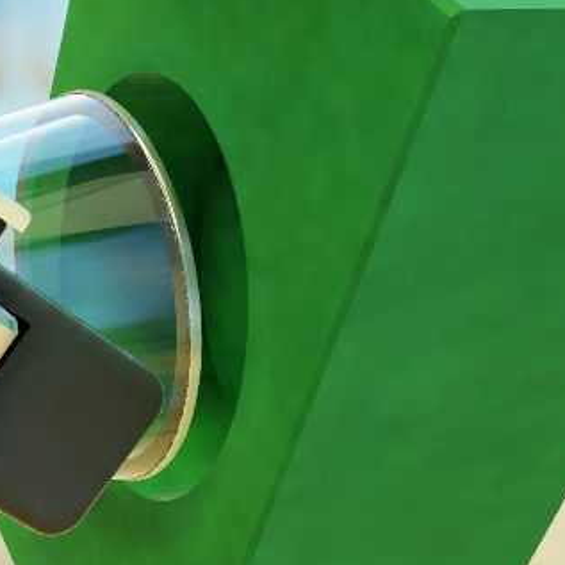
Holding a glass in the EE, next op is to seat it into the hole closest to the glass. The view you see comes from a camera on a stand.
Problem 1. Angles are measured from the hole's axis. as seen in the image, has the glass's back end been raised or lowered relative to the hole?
it's been lowered.

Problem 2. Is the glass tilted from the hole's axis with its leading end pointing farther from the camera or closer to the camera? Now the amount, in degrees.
Farther, 1 deg

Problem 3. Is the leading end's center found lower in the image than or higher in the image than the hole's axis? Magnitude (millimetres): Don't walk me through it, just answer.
Higher, 0.5 mm

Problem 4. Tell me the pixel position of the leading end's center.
x=103, y=287

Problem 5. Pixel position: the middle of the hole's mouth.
x=140, y=289

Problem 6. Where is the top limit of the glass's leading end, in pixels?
x=74, y=91

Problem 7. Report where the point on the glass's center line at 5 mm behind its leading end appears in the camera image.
x=67, y=293

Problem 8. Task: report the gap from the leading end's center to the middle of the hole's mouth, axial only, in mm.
4.7 mm

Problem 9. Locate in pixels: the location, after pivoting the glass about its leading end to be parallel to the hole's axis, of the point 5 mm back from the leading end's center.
x=66, y=289

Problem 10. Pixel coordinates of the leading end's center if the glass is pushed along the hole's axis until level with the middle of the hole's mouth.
x=137, y=285
